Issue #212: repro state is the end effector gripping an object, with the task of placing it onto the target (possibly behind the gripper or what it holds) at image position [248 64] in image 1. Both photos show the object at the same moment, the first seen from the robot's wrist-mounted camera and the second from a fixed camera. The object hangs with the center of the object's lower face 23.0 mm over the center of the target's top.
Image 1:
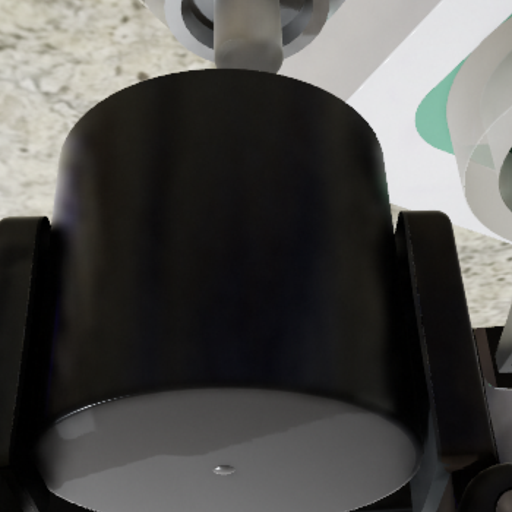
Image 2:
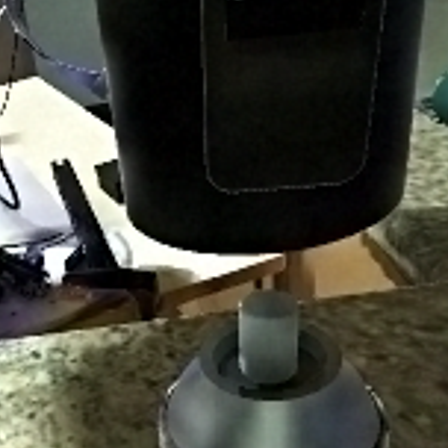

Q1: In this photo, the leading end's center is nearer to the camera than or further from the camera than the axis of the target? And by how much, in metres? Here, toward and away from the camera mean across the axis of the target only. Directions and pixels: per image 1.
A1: further, 0.002 m
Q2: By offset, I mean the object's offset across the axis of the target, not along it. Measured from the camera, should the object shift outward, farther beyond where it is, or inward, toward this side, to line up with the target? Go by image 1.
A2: Inward
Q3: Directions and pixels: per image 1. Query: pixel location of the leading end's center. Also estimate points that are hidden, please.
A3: [221, 177]
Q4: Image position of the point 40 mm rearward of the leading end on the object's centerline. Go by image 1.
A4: [222, 418]
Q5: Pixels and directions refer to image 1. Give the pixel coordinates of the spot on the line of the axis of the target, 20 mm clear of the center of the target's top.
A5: [252, 155]
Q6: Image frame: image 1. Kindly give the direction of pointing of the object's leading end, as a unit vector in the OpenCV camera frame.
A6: [0.00, -0.79, 0.61]
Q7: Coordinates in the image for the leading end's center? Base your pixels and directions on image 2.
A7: [256, 190]
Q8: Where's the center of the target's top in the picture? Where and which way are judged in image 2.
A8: [268, 302]
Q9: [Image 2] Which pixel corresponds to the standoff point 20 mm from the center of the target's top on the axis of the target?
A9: [269, 215]
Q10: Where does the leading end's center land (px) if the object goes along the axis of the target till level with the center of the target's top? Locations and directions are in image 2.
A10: [257, 290]
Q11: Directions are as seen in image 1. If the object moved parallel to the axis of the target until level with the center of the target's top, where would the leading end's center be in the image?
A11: [219, 72]
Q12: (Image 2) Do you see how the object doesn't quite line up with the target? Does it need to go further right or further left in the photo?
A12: It needs to go further right.
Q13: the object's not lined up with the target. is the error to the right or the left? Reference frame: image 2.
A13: to the left
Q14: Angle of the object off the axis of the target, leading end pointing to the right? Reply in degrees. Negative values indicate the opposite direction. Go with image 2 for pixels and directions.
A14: 1
